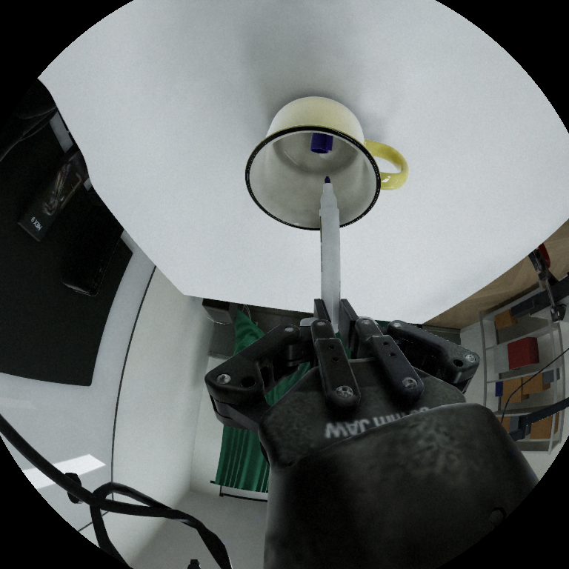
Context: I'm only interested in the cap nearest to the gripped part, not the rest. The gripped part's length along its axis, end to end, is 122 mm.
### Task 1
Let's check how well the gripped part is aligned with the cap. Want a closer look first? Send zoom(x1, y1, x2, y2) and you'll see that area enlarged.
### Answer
zoom(280, 140, 380, 240)
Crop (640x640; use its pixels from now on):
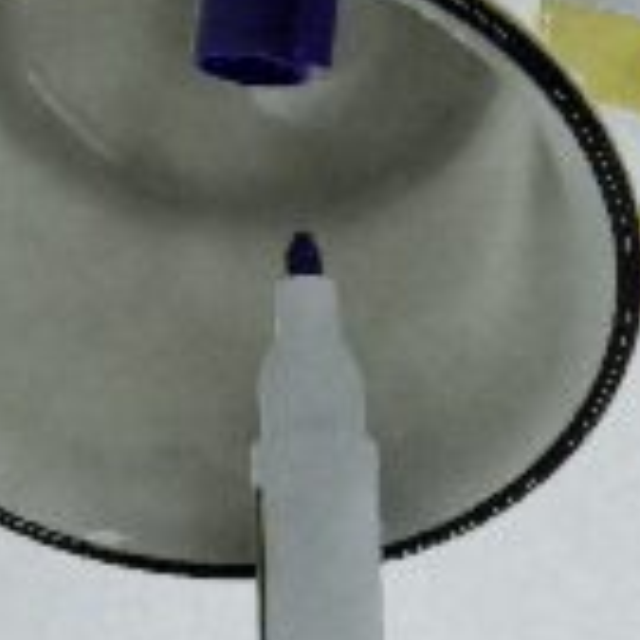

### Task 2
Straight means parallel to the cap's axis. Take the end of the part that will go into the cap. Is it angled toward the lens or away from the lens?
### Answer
Away from the lens

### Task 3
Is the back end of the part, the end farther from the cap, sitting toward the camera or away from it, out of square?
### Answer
Toward the camera

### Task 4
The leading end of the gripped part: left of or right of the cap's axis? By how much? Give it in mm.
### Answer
9.1 mm right

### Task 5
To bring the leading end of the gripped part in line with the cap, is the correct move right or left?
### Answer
Left

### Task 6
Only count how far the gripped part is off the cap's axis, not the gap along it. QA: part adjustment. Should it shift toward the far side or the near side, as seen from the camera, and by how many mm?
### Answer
Far side, 5.3 mm

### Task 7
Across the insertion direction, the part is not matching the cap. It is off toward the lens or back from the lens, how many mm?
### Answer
Toward the lens, 5.3 mm.

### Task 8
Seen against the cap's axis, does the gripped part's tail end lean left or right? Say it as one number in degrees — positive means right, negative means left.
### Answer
+10

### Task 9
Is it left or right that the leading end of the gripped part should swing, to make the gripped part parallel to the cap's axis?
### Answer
Right

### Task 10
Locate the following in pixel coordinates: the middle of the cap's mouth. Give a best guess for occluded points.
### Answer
(250, 71)

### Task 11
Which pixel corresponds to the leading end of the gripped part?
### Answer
(301, 231)

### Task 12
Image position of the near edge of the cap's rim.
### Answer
(250, 56)

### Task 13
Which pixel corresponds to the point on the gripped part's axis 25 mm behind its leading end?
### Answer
(312, 419)

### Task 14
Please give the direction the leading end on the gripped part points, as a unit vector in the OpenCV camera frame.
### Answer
[-0.01, -1.00, -0.06]

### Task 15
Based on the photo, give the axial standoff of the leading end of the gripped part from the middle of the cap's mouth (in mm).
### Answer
21.9

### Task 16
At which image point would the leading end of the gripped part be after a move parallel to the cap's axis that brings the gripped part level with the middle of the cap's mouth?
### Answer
(322, 70)

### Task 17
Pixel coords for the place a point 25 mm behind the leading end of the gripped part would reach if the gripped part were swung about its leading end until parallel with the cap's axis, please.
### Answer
(274, 424)

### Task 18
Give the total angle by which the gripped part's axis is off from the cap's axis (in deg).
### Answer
17
